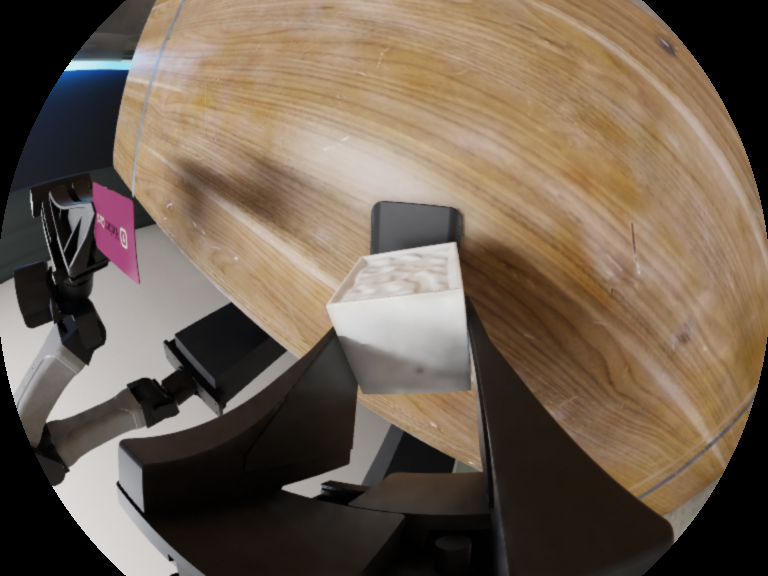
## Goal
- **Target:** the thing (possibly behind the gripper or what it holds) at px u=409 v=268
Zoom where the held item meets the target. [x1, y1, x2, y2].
[300, 150, 530, 380]
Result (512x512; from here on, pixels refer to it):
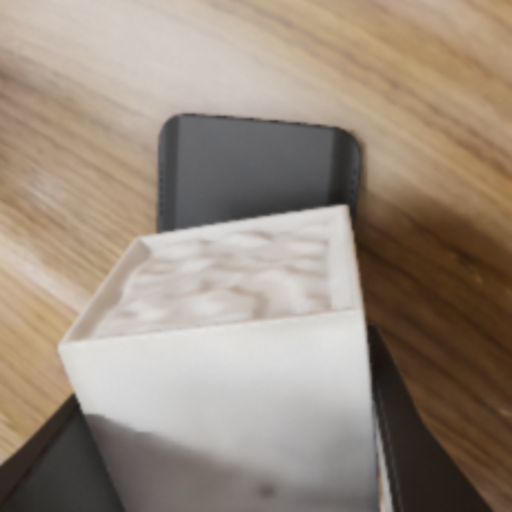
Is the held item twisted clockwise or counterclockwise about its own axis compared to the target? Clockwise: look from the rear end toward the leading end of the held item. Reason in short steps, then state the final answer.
Across its leading end, its midline runs from (161, 327) to (361, 303)
Matched to the target, that would run from (158, 305) to (360, 326)
So it's rolled about 15° counterclockwise
=> Counterclockwise
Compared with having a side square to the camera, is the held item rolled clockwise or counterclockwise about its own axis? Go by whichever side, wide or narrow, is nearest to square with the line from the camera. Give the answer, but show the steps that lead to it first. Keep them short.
Across its leading end, its midline runs from (161, 327) to (361, 303)
Square to the camera, that would run from (158, 297) to (358, 334)
So it's rolled about 20° counterclockwise
=> Counterclockwise
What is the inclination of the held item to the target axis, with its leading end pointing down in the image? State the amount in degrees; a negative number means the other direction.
-6
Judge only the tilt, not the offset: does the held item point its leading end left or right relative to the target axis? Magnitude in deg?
Left, 9°
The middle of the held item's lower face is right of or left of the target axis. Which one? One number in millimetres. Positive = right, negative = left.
13.4
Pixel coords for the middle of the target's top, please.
(244, 264)
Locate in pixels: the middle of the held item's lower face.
(258, 315)
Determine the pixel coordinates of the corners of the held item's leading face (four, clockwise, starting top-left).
(134, 236), (347, 203), (370, 388), (185, 406)
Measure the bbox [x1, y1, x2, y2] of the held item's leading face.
[134, 203, 370, 406]
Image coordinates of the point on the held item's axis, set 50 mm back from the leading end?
(233, 444)
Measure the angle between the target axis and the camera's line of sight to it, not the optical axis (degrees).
23°
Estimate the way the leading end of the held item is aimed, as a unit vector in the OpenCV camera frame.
[0.20, -0.47, 0.86]
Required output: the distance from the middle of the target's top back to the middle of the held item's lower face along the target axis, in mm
34.2 mm
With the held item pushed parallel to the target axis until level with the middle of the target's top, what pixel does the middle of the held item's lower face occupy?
(285, 275)
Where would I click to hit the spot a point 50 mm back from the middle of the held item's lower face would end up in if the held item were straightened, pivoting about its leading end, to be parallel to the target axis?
(191, 414)
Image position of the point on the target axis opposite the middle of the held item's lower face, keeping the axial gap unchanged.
(209, 301)
